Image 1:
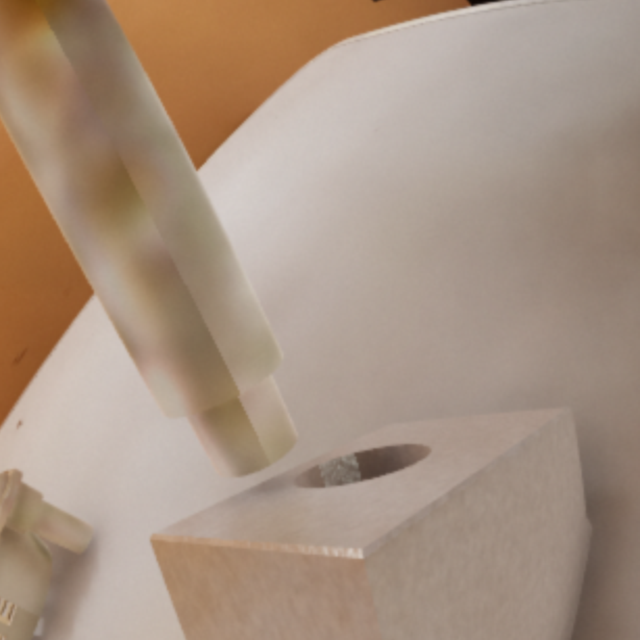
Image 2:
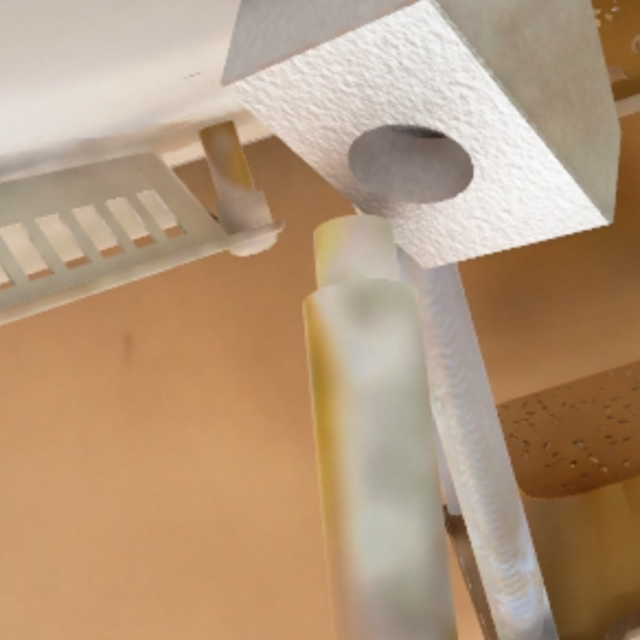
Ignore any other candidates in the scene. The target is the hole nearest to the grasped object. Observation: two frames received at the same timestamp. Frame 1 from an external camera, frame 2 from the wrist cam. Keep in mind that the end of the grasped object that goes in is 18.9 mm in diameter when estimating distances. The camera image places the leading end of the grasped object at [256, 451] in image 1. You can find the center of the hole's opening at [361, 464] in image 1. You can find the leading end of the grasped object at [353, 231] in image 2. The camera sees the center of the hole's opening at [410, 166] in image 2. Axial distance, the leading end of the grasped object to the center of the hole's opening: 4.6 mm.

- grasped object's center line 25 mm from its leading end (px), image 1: [180, 301]
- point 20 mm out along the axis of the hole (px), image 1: [324, 324]
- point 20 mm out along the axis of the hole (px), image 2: [391, 278]
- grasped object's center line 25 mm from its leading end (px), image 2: [368, 376]
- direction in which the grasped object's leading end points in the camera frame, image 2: [-0.10, -0.98, 0.17]
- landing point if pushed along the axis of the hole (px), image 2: [357, 208]
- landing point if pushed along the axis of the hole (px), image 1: [265, 480]
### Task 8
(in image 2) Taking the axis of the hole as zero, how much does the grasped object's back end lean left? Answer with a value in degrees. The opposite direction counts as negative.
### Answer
-15
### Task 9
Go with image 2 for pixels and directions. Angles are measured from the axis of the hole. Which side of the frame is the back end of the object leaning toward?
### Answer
Right
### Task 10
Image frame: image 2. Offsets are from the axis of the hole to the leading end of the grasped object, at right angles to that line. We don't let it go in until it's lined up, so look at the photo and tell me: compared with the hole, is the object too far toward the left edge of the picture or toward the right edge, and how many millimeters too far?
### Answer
Toward the left edge, 7.2 mm
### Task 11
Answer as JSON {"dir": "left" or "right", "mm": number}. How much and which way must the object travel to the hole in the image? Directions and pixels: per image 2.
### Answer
{"dir": "right", "mm": 7.2}
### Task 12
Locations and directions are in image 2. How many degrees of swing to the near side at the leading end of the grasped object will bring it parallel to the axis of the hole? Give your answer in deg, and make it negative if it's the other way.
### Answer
-9
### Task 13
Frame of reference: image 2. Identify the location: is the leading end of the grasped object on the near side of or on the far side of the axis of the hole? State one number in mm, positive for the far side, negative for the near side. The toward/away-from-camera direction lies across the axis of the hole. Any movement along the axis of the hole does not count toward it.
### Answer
13.9
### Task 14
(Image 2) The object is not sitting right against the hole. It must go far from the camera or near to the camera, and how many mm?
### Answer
Near to the camera, by 13.9 mm.
